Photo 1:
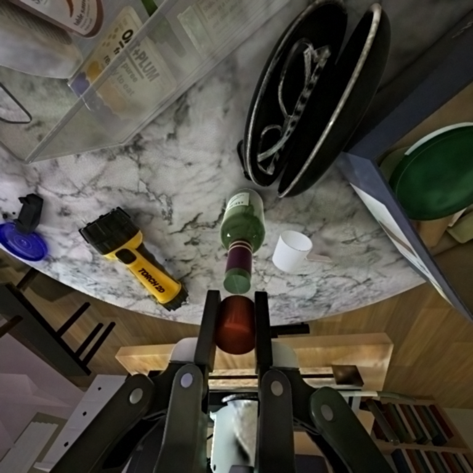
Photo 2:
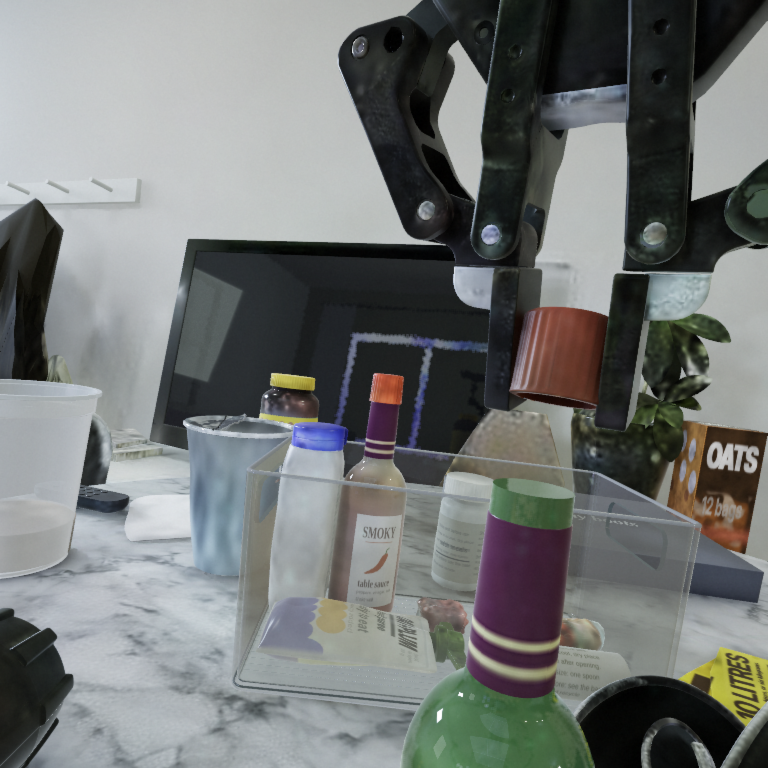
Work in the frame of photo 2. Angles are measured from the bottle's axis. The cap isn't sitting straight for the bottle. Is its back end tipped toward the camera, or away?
Away

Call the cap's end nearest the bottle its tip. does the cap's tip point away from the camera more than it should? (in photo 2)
no

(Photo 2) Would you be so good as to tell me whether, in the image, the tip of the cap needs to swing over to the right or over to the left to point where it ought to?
It needs to swing 3° over to the right.

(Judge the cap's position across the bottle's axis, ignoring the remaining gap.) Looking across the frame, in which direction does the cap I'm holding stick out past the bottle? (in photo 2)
To the right.

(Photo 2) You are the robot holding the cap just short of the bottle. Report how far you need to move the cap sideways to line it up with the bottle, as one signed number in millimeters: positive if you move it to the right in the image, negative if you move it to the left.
-2.7 mm

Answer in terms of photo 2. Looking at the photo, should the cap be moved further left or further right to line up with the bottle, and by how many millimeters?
Further left, 2.7 mm
